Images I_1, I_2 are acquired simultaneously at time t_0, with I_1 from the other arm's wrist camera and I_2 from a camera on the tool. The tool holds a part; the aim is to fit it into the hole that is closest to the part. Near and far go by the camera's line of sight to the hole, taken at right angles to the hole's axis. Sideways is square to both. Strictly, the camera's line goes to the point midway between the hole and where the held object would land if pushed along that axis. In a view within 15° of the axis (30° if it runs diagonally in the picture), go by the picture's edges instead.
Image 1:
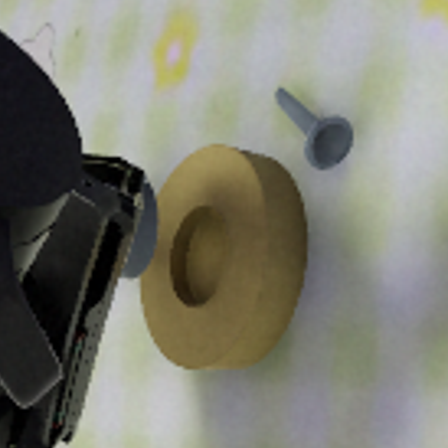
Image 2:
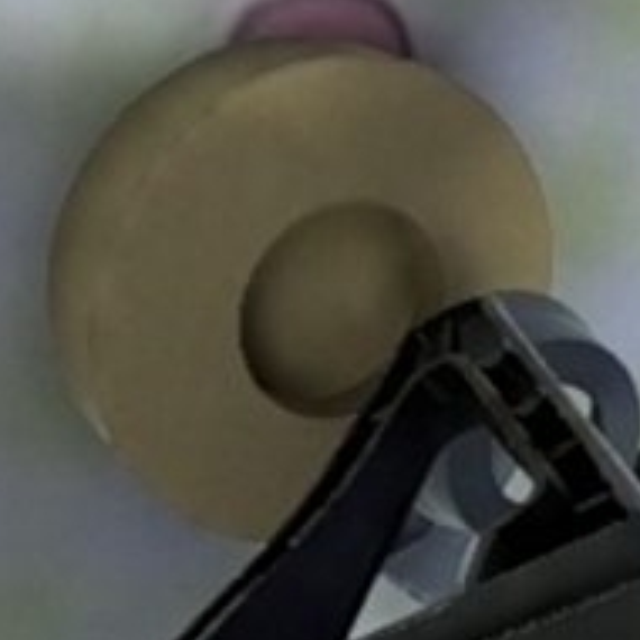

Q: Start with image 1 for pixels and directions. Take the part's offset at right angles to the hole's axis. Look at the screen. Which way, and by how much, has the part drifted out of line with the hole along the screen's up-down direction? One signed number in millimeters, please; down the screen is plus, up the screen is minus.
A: -7 mm

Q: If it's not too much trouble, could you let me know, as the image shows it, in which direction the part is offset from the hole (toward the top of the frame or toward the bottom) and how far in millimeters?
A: Toward the top of the frame, 7 mm

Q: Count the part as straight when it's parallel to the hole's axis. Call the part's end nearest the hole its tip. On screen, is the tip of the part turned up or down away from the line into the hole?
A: up

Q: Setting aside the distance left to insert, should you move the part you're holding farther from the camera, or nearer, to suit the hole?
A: Farther

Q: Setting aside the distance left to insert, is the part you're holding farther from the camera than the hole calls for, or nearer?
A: Nearer
